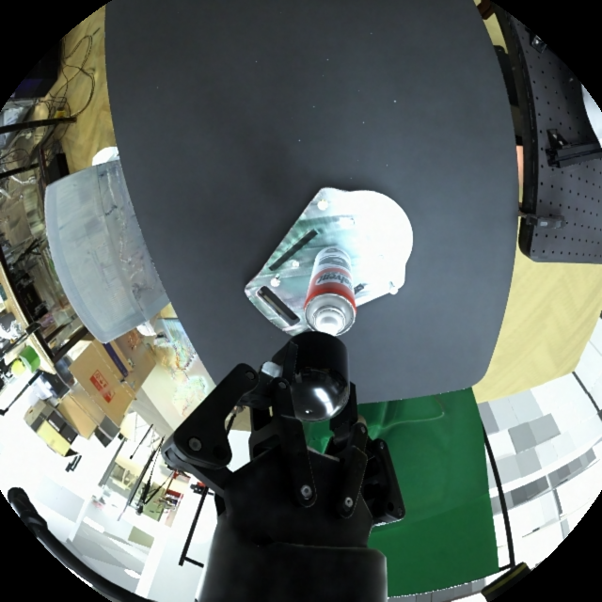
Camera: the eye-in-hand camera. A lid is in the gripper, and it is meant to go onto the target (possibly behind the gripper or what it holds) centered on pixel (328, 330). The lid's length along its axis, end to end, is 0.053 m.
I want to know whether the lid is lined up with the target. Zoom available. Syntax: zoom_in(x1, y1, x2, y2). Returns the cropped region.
zoom_in(260, 310, 390, 440)
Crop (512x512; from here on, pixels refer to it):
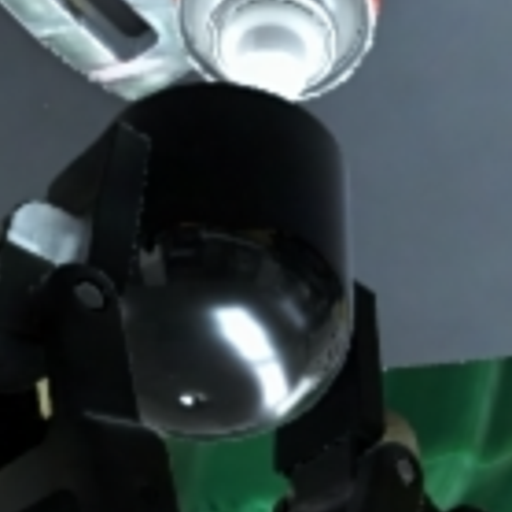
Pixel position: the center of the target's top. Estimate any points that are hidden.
(269, 79)
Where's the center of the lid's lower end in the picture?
(219, 186)
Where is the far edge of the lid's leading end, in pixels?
(210, 275)
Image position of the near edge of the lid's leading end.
(228, 81)
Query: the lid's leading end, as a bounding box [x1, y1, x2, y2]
[90, 80, 349, 275]
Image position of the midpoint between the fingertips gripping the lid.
(220, 225)
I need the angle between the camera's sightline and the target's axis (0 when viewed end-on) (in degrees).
37°
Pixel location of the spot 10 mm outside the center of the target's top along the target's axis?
(267, 107)
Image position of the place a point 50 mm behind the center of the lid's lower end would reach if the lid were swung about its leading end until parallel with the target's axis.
(190, 391)
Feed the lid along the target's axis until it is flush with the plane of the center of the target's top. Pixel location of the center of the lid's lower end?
(232, 83)
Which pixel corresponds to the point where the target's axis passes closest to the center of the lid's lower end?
(260, 183)
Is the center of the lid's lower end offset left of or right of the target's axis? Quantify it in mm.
Left, 8 mm
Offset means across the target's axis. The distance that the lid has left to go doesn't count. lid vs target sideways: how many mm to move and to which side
8 mm, right
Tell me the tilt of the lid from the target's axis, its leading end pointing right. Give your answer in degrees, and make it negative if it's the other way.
-1
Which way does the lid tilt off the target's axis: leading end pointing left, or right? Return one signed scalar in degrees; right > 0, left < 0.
-1
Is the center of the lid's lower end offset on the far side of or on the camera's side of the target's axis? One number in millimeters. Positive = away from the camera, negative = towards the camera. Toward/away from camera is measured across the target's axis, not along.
2
